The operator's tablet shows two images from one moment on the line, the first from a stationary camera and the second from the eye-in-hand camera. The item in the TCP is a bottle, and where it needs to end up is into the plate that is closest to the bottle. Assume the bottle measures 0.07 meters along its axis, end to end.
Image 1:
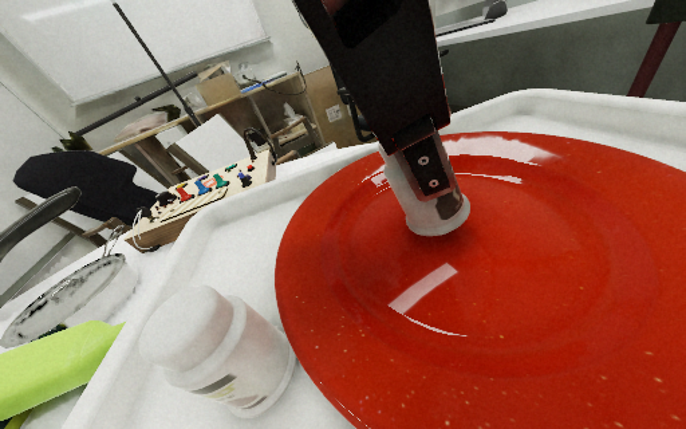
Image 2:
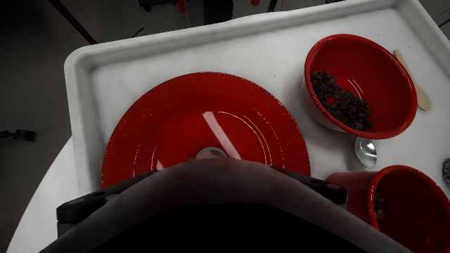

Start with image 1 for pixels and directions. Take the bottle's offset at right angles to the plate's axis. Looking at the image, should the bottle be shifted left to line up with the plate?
No
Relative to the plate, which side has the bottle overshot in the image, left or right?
Left
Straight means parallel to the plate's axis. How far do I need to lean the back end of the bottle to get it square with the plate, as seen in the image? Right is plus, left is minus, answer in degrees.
16°
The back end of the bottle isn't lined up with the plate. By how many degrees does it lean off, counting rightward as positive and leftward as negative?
-16°
